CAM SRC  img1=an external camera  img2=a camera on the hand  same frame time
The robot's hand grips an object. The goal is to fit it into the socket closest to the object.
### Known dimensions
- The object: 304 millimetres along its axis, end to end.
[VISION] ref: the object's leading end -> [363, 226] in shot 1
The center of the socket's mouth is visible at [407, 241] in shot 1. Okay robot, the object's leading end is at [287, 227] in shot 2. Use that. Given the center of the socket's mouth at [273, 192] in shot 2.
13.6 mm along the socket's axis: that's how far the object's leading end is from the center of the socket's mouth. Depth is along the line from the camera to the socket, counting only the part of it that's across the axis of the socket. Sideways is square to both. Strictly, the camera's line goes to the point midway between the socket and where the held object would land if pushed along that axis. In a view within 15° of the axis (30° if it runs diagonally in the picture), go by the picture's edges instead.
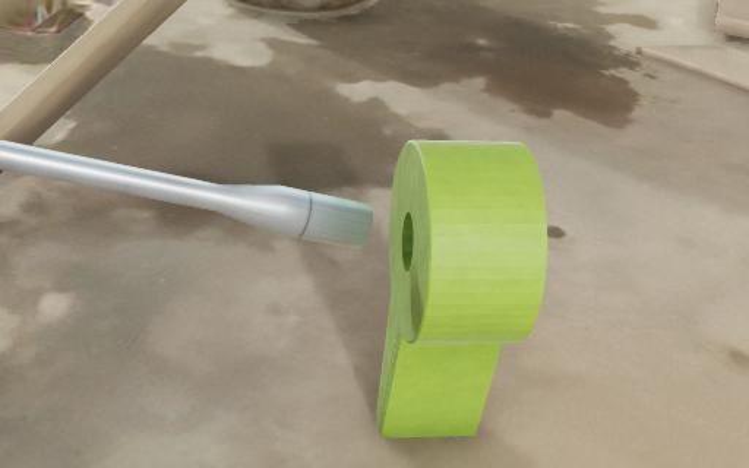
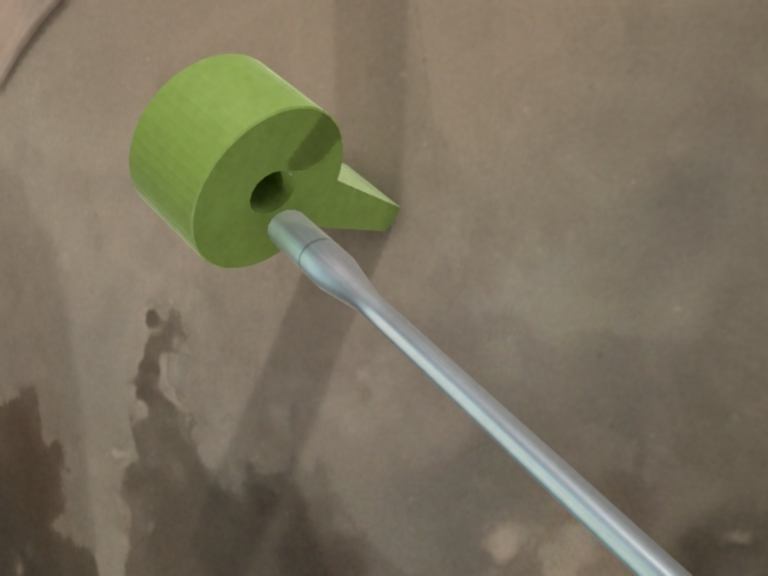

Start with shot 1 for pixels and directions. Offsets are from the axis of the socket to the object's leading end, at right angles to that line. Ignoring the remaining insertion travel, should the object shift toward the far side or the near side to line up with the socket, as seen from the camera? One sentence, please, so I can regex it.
It should shift toward the near side.
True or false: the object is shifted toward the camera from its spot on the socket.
False
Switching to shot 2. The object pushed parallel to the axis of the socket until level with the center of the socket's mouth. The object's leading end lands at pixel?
[261, 204]
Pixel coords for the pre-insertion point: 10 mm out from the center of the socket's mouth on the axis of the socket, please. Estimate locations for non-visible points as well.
[292, 209]
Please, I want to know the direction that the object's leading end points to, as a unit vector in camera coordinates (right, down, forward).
[-0.58, -0.50, 0.65]
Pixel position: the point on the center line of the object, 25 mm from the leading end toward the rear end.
[328, 264]
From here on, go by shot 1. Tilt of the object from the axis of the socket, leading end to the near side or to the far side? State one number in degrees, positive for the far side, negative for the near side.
14
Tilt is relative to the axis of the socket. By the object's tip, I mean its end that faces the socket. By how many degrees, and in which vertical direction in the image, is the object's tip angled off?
9° down
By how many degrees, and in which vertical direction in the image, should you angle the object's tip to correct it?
9° up
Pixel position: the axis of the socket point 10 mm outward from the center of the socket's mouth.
[376, 241]
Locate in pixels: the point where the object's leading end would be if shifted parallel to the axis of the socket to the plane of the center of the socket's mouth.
[405, 226]
